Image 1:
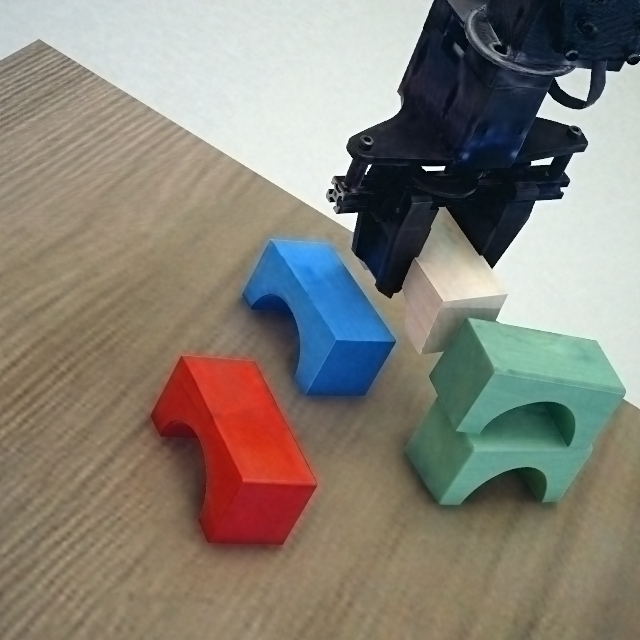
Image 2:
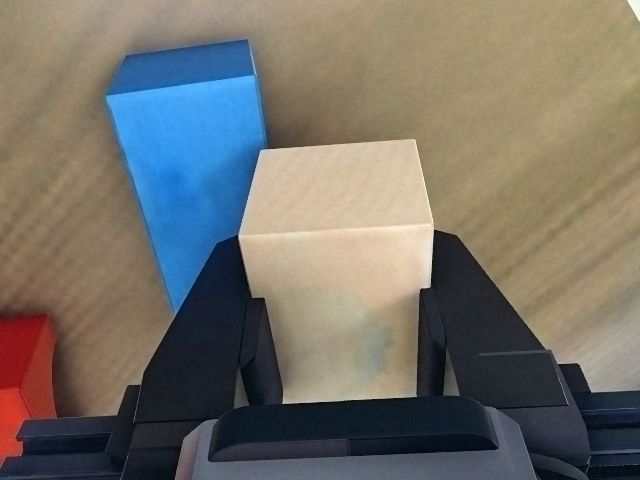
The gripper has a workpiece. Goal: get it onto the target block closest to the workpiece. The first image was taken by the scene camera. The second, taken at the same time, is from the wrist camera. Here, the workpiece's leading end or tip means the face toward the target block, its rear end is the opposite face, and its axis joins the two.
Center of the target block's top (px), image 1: (332, 289)
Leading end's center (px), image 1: (415, 294)
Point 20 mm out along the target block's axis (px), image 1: (355, 248)
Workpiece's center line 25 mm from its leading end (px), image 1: (436, 247)
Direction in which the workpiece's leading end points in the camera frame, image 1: [-0.28, 0.71, 0.65]
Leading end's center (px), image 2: (346, 264)
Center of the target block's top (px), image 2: (211, 214)
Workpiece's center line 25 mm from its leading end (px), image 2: (348, 349)
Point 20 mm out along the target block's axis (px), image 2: (211, 267)
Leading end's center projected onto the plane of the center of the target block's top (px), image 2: (338, 241)
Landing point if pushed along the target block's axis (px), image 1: (404, 313)

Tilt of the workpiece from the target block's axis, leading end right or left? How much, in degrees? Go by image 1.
Right, 5 deg

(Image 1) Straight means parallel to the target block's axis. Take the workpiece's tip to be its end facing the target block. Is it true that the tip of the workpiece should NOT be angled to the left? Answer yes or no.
no

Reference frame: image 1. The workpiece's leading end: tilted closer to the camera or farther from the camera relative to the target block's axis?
Farther

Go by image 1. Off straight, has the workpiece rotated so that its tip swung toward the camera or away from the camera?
Away from the camera

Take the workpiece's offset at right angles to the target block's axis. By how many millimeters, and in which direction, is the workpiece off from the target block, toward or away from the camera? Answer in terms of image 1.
11 mm away from the camera

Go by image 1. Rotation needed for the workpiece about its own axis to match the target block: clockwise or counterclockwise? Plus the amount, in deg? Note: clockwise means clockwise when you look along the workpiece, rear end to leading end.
0 deg

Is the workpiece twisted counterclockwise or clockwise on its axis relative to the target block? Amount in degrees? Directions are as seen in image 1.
0 deg
